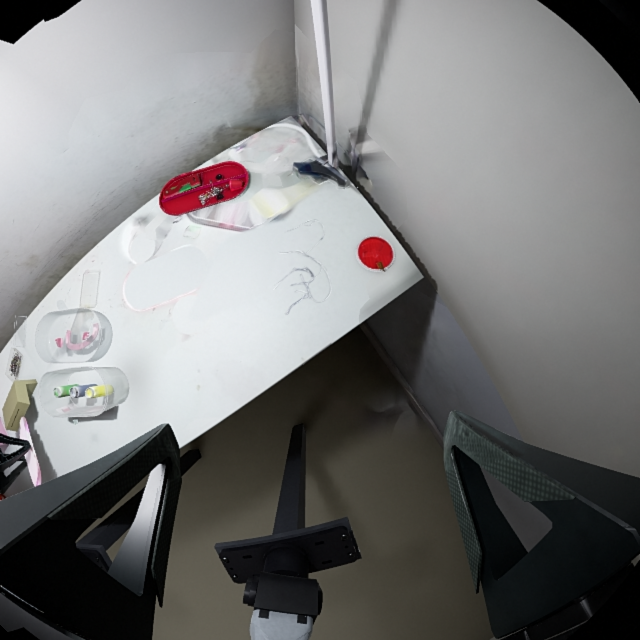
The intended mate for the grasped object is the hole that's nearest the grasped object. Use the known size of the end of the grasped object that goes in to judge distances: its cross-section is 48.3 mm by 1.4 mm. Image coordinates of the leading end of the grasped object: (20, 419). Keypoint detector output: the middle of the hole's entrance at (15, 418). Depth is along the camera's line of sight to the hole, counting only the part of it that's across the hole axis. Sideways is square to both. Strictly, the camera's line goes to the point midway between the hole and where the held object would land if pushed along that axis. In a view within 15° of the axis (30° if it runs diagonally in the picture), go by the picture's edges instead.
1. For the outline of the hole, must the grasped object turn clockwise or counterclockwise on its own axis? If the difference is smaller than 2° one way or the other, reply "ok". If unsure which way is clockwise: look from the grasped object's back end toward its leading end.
clockwise
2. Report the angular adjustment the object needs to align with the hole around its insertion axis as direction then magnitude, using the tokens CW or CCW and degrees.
CW 5
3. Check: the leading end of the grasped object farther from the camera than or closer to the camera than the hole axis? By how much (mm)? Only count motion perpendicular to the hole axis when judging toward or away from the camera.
Unclear from this view: somewhere between 1.0 mm closer and 11.0 mm farther. I'd look again from closer, or from another side.
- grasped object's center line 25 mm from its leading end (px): (23, 431)
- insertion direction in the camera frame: [-0.72, -0.57, 0.40]
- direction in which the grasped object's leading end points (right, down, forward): [-0.71, -0.58, 0.40]
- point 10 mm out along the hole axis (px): (16, 422)
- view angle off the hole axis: 50°
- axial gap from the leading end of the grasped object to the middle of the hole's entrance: 2.8 mm
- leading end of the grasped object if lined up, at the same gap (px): (15, 419)
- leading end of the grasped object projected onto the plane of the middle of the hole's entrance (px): (20, 418)
